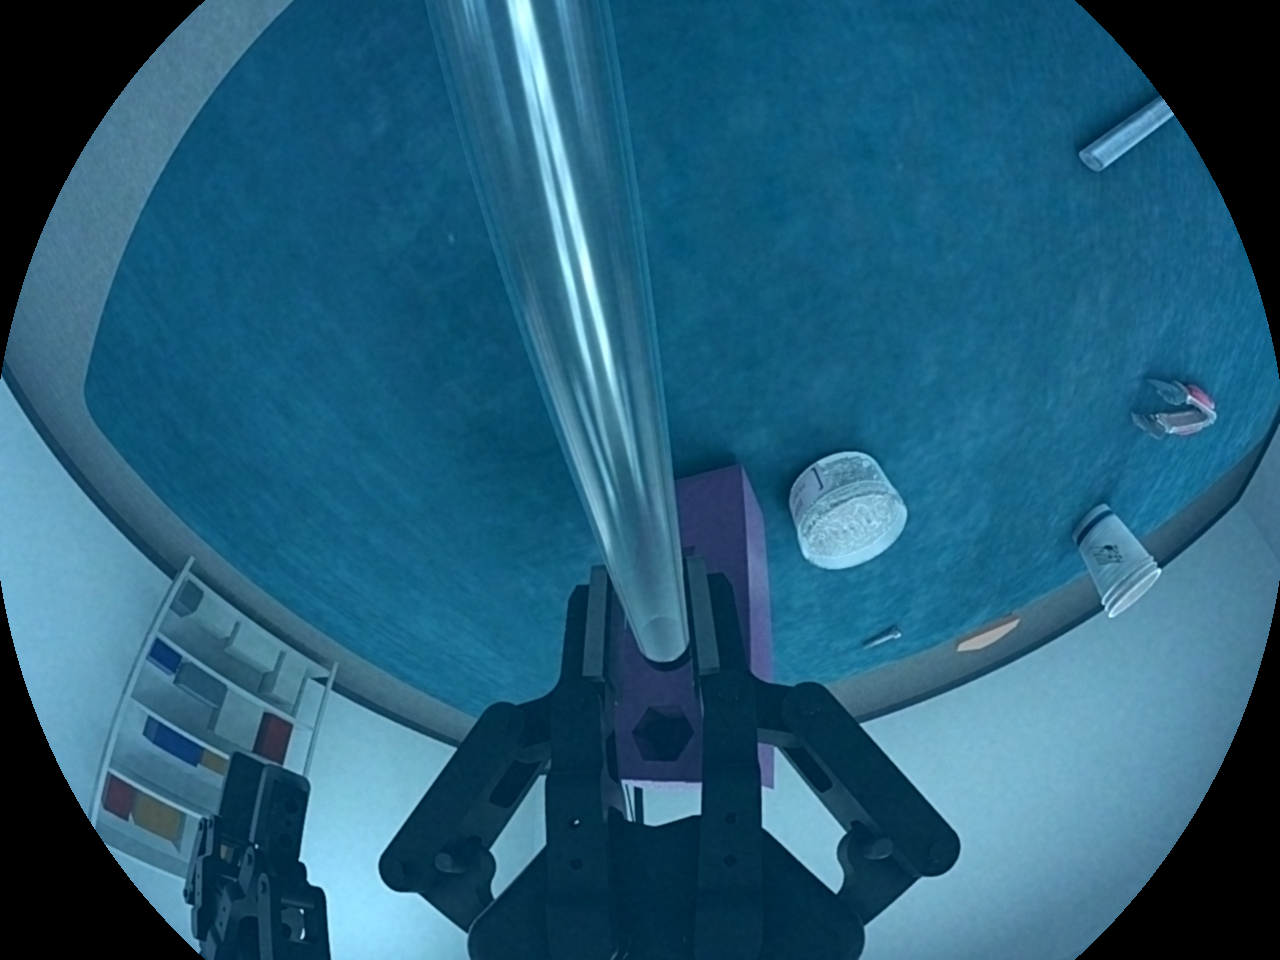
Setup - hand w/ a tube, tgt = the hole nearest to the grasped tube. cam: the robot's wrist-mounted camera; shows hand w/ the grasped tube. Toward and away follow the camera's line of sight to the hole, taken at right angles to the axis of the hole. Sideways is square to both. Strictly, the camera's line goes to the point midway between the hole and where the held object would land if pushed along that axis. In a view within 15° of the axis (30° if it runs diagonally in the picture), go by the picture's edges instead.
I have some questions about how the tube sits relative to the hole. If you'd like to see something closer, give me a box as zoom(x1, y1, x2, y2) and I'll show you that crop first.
zoom(500, 490, 720, 710)
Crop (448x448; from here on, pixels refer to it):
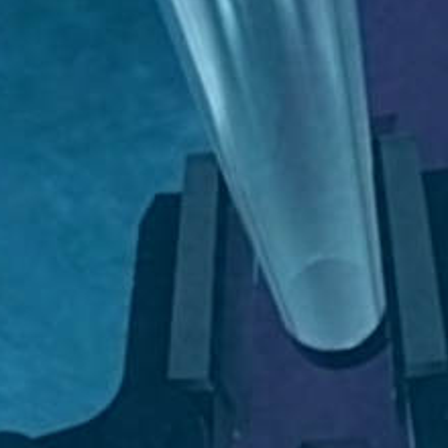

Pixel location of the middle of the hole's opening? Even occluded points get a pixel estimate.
(345, 310)

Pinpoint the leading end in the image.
(332, 301)

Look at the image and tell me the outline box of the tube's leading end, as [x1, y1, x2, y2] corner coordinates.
[279, 253, 385, 351]

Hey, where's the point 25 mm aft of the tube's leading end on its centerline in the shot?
(320, 252)

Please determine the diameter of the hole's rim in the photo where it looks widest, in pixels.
127

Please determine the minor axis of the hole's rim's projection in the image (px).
105

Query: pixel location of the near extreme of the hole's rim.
(384, 348)

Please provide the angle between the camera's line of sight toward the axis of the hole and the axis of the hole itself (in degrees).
33

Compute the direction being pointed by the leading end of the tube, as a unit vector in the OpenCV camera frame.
[0.12, 0.63, 0.76]

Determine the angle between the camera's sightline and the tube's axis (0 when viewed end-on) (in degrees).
20

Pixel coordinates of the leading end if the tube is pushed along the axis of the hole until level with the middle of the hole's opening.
(343, 312)

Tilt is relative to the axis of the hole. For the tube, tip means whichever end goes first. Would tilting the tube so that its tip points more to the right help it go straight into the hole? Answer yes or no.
yes

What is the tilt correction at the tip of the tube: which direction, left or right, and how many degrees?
Right, 10°

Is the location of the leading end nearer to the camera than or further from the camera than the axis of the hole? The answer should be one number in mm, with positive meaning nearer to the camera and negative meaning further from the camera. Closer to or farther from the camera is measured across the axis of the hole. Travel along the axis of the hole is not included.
0

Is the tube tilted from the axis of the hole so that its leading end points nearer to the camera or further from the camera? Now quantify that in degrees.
17° further

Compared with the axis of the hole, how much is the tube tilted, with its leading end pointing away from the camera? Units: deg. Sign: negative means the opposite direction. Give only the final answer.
17

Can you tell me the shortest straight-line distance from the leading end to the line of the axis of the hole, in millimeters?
1
